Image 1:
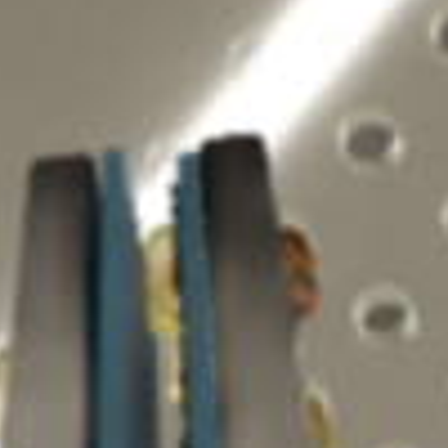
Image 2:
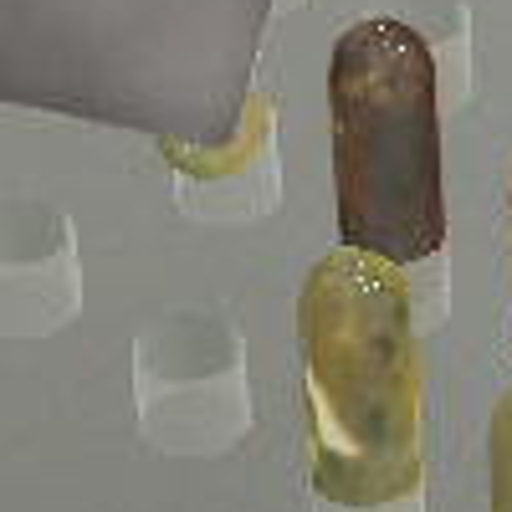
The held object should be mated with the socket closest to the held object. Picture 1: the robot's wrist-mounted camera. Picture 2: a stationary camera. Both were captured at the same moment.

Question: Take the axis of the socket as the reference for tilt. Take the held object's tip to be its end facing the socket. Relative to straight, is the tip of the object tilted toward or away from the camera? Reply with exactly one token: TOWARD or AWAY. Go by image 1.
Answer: AWAY

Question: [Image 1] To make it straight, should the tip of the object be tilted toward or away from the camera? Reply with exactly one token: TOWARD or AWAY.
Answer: TOWARD

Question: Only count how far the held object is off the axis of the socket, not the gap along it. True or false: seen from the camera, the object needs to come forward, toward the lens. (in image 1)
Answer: True
